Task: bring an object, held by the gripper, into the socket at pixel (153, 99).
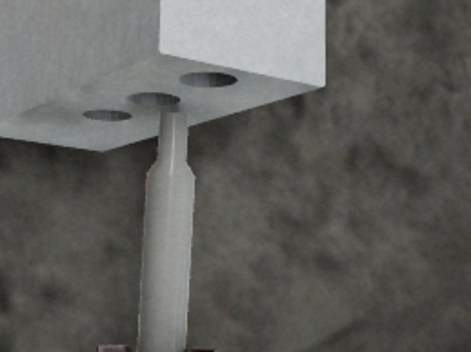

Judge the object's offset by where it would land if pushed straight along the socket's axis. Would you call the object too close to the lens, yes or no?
No
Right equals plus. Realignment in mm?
-4.4 mm
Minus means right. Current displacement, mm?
-4.4 mm
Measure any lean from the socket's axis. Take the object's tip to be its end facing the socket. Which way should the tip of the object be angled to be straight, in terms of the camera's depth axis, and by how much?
Away from the camera, 13°
